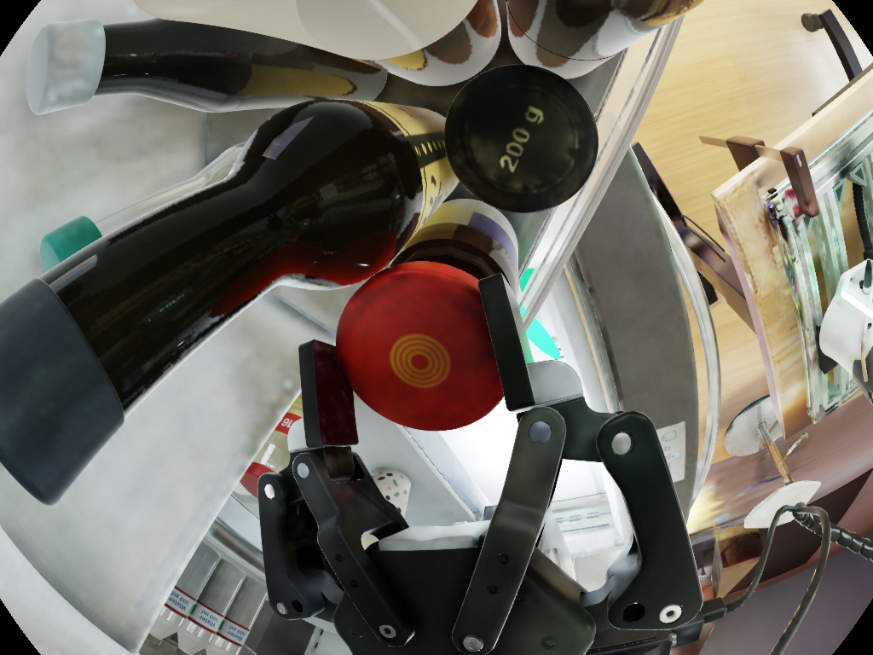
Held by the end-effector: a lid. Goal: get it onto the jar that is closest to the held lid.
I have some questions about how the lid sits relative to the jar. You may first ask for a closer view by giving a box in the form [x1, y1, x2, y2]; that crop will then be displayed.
[280, 140, 560, 420]
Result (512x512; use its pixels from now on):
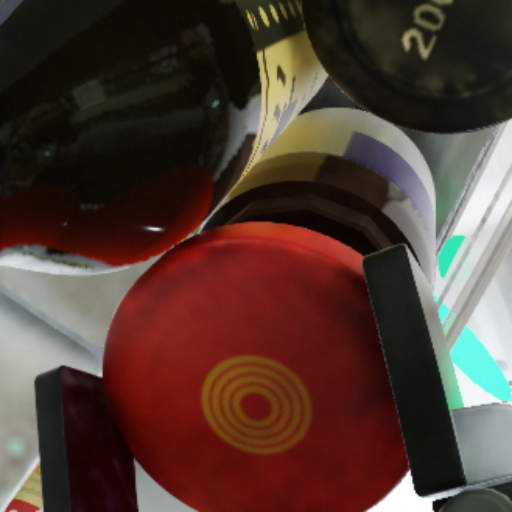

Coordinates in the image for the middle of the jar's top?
[297, 311]

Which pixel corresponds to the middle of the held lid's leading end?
[268, 378]

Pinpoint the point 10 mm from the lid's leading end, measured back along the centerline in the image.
[257, 404]

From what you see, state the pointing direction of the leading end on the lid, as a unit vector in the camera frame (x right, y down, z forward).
[0.19, -0.42, 0.89]

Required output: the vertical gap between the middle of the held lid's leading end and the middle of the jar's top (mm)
37 mm

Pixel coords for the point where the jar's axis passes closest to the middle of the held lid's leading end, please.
[259, 398]

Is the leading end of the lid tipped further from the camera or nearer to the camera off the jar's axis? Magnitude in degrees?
Further, 6.9 degrees

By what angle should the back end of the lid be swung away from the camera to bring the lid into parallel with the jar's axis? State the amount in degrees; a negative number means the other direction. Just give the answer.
6.9

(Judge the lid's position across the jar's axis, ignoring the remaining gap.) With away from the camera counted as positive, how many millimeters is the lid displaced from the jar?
-6 mm

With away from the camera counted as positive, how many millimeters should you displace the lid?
6 mm
